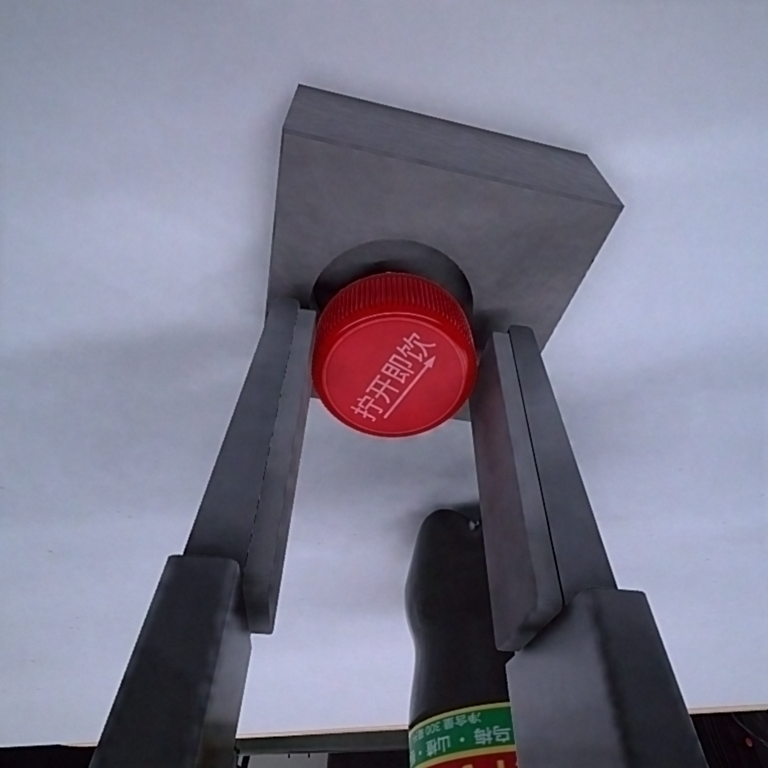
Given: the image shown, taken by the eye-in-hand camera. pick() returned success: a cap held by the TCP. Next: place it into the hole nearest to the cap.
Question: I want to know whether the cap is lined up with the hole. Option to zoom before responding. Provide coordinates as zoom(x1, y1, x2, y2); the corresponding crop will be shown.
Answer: zoom(240, 160, 510, 430)
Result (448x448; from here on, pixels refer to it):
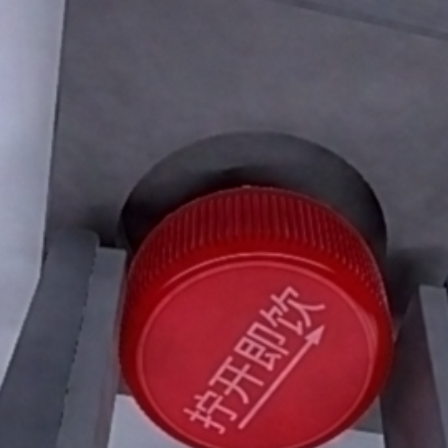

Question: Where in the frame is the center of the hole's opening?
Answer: [251, 253]

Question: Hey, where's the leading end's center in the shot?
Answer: [253, 303]

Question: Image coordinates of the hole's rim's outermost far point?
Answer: [254, 352]

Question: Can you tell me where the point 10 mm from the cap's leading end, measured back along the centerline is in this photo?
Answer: [255, 351]

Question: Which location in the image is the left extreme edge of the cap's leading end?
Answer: [126, 308]

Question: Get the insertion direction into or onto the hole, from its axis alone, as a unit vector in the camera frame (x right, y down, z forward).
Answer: [-0.01, -0.69, 0.72]

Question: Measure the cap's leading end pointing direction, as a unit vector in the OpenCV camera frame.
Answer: [-0.01, -0.58, 0.81]

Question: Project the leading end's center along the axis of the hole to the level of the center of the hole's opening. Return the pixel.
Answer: [252, 282]

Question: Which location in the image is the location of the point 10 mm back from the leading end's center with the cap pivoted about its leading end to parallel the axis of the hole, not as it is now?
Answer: [254, 362]

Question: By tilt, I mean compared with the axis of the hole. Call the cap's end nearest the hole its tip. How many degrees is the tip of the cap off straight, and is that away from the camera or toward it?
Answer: 8°, away from the camera

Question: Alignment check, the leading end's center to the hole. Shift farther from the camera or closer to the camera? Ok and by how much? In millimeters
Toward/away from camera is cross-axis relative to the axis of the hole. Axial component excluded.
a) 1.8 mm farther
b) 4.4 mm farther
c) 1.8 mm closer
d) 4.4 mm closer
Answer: d

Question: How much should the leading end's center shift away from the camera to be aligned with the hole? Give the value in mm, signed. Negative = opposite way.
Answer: -4.4

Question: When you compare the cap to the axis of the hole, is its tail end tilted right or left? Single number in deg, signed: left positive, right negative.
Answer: -1

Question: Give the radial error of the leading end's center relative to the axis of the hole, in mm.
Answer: 4.4 mm
